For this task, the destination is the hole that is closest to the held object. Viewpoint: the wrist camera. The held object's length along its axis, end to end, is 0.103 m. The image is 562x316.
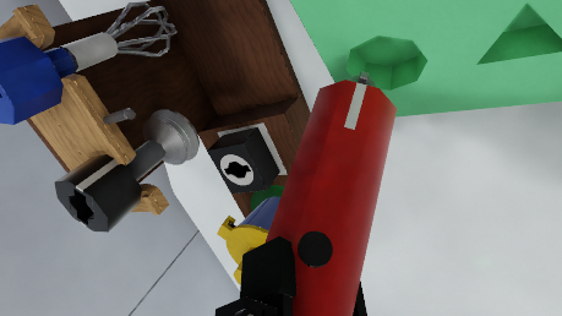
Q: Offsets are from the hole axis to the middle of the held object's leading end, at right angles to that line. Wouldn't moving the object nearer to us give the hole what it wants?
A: No
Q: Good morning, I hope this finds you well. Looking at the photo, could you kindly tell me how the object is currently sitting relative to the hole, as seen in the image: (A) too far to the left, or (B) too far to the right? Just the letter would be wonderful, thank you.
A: A
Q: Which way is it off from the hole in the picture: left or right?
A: Left
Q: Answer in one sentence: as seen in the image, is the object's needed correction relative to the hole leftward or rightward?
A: Its needed correction is rightward.
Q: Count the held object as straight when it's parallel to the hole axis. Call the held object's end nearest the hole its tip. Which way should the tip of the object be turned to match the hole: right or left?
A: Left
